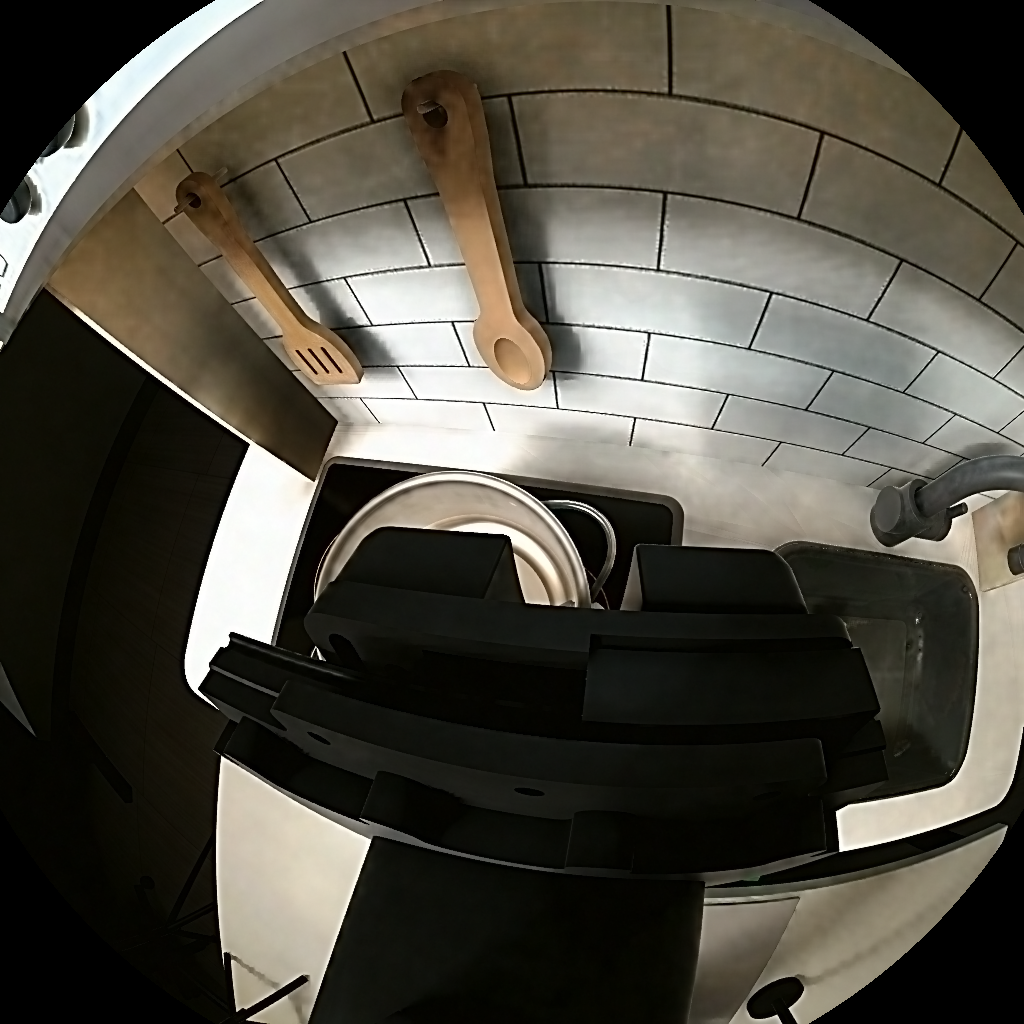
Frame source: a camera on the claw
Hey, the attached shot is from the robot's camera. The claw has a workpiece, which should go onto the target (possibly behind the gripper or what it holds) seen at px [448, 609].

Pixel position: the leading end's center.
(470, 620)
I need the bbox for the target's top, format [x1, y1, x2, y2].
[267, 462, 674, 791]
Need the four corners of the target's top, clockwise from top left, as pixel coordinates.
(330, 462), (674, 505), (627, 791), (267, 679)
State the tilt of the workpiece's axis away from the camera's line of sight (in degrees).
16.2
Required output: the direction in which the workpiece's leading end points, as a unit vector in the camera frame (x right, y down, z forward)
[0.17, 0.33, 0.93]
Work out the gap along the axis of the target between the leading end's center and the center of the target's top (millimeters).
42.2
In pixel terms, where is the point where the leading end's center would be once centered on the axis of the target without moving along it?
(423, 599)
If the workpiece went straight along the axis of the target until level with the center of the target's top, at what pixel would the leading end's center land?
(488, 626)
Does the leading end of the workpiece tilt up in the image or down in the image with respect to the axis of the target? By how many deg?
1.0° up
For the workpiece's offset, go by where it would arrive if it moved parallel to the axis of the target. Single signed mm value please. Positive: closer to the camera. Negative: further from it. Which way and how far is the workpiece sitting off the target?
28.9
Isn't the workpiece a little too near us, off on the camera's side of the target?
Yes
